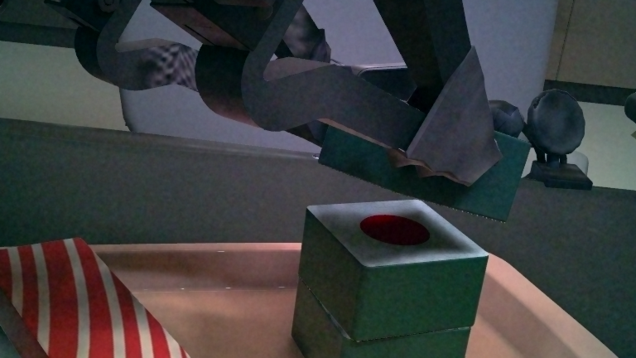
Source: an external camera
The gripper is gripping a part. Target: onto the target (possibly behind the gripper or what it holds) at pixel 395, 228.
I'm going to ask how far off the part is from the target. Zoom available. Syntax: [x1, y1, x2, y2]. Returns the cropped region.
[270, 20, 600, 350]
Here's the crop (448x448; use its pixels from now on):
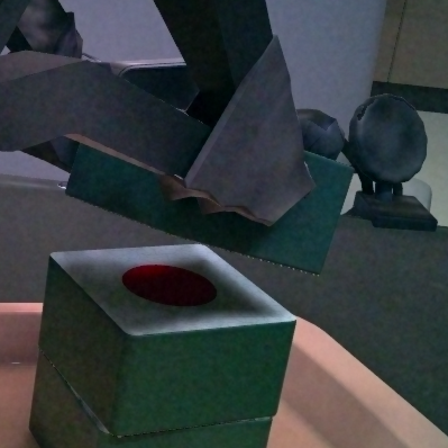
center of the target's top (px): [169, 283]
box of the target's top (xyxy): [45, 241, 302, 335]
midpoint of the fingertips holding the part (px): [212, 179]
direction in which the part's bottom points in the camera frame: [-0.30, 0.95, 0.06]
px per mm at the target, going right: 5.2
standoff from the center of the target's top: 12 mm
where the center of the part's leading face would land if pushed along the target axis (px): [178, 292]
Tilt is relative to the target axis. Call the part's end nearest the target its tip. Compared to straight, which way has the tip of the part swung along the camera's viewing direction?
Toward the camera
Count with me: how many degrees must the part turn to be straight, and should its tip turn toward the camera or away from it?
18.3 degrees, away from the camera.
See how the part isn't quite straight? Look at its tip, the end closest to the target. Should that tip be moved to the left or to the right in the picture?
Right
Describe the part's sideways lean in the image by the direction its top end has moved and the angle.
Right, 7.9°
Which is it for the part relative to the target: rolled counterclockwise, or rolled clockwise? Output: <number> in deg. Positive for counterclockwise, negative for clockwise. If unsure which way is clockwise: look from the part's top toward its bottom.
4.2
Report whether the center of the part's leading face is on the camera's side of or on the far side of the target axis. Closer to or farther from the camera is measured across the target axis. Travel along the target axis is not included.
camera's side
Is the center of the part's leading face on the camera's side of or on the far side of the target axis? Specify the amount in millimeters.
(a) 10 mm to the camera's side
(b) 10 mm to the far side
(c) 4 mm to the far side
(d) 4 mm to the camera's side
d
